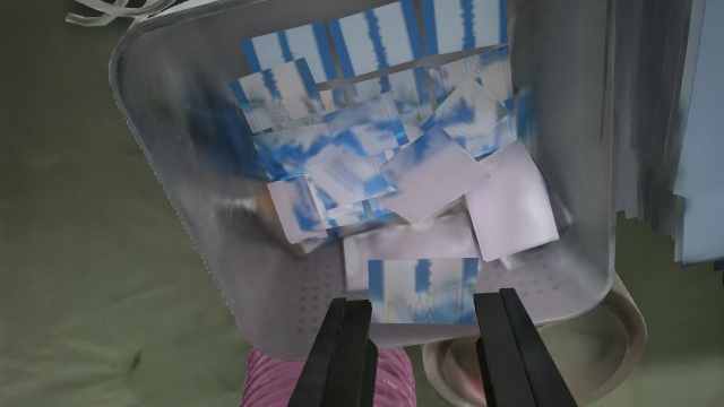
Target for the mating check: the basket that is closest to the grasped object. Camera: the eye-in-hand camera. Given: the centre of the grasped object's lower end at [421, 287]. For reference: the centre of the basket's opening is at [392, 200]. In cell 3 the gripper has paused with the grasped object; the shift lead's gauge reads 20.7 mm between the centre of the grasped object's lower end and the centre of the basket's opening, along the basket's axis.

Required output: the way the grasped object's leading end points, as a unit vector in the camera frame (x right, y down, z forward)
[0.02, -0.43, 0.90]
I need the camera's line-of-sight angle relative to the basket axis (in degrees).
35°
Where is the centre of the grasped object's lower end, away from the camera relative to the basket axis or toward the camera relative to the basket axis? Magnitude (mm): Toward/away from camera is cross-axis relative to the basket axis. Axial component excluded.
Away, 17.7 mm
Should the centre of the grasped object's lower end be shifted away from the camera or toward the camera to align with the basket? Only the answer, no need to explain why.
Toward
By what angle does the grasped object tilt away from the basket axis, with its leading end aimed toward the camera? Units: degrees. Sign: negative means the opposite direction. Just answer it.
-10
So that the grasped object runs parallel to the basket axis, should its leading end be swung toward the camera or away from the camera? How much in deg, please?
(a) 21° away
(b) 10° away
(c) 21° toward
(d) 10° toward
d
